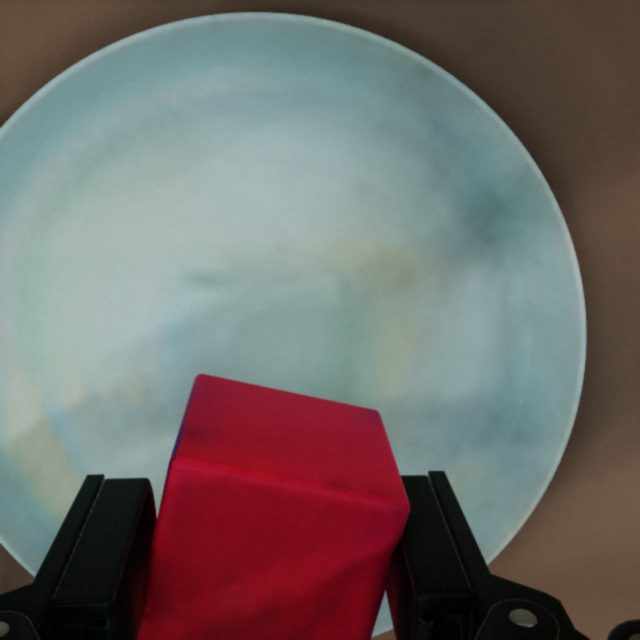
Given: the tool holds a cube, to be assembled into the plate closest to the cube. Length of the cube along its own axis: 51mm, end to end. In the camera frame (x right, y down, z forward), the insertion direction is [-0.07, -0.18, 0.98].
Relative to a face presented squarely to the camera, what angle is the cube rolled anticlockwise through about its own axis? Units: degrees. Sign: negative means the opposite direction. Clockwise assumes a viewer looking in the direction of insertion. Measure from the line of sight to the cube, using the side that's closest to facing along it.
-11.5

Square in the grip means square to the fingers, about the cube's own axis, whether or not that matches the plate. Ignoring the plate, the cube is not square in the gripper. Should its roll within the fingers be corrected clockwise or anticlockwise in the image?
Anticlockwise

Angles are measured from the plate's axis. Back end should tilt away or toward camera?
toward

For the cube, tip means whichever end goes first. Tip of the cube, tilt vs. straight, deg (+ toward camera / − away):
5.2°

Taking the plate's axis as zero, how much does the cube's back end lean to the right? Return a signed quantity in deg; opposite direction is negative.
-1.0

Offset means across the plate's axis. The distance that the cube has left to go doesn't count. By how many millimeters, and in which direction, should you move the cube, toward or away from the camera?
28.3 mm toward the camera

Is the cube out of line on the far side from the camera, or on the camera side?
On the far side from the camera, 28.3 mm.

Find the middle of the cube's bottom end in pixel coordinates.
[269, 473]

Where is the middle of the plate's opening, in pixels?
[264, 361]

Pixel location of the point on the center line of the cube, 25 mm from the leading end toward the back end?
[268, 521]

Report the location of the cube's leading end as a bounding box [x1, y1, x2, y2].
[161, 370, 381, 567]

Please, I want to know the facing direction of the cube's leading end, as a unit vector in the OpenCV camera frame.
[-0.05, -0.27, 0.96]

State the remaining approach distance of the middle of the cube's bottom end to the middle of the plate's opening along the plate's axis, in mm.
Can't tell exactly when looking along the axis: probably 0 to 19 mm. A look from the side would help.

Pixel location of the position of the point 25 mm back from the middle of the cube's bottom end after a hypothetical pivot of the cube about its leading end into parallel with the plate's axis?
[270, 513]

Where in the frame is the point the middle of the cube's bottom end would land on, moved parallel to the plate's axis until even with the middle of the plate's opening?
[269, 458]

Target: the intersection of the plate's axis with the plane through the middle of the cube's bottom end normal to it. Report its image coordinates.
[264, 371]
